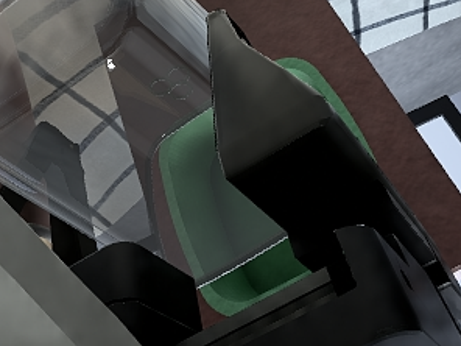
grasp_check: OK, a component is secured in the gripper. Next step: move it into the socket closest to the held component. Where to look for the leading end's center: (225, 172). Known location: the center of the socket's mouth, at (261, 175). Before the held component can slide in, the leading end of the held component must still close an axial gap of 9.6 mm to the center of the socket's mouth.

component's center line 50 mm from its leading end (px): (137, 103)
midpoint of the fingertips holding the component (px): (136, 81)
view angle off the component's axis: 40 deg
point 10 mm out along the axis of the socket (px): (251, 170)
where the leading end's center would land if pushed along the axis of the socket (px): (236, 177)
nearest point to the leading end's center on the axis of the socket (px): (252, 170)

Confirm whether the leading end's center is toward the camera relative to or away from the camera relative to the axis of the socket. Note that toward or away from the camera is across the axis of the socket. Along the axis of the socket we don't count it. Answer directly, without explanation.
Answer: away

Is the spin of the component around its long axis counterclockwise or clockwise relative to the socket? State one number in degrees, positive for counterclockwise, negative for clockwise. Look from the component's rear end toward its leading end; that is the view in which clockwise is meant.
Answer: 1

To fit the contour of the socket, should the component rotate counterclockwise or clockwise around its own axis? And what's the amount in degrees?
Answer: clockwise, 1 deg

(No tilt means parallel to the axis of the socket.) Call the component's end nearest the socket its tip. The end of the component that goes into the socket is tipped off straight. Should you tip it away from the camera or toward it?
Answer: away

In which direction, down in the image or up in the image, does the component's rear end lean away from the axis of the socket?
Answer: up

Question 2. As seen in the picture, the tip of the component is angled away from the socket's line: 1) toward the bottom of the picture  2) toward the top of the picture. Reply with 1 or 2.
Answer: 1
